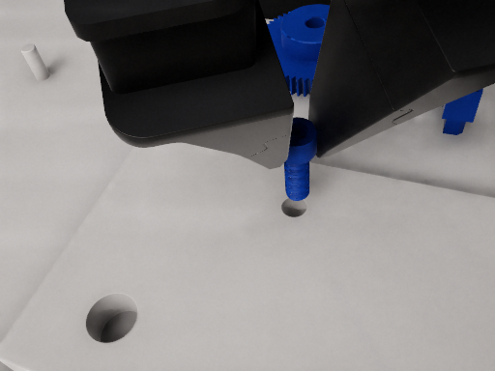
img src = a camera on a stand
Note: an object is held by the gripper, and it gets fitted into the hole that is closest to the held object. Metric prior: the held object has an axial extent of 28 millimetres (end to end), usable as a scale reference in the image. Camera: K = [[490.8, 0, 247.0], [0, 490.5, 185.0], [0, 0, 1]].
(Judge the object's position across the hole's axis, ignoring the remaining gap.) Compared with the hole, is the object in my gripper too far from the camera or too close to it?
It's too close to the camera.
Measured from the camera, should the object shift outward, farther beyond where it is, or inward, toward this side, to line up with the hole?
Outward
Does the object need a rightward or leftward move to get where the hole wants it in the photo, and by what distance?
Leftward, 1 mm
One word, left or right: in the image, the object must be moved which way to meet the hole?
left
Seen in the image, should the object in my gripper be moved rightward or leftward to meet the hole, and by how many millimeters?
Leftward, 1 mm
